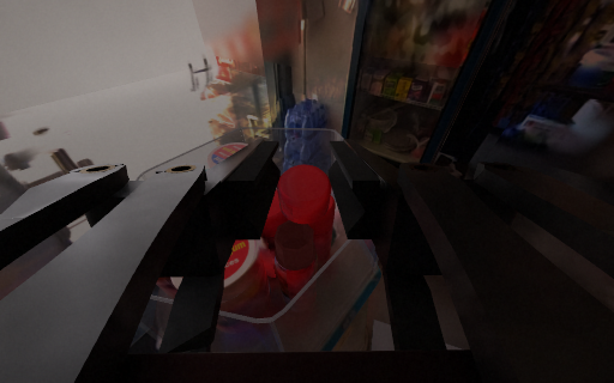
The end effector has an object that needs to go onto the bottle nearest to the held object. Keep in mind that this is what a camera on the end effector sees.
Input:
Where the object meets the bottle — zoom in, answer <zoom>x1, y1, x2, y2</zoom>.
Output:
<zoom>250, 150, 390, 290</zoom>
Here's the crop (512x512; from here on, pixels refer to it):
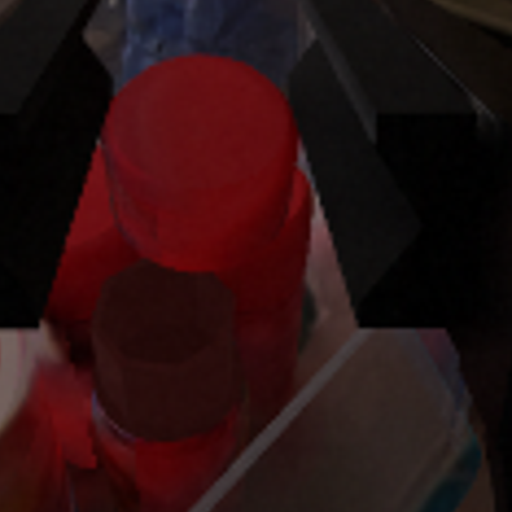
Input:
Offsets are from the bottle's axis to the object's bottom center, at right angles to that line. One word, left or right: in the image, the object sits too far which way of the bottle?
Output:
right
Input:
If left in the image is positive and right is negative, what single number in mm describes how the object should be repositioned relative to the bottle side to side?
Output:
+7 mm
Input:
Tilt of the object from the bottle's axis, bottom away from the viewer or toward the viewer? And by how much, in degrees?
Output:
9 degrees away
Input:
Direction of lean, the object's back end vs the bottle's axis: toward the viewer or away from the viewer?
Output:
Toward
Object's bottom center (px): [200, 194]
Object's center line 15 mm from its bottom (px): [200, 136]
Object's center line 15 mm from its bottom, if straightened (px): [198, 124]
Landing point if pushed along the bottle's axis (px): [202, 248]
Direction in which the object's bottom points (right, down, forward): [-0.01, 0.61, 0.79]
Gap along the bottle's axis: 13 mm
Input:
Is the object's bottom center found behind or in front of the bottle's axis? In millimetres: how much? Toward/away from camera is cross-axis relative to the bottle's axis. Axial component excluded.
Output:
13 mm behind
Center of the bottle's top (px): [163, 310]
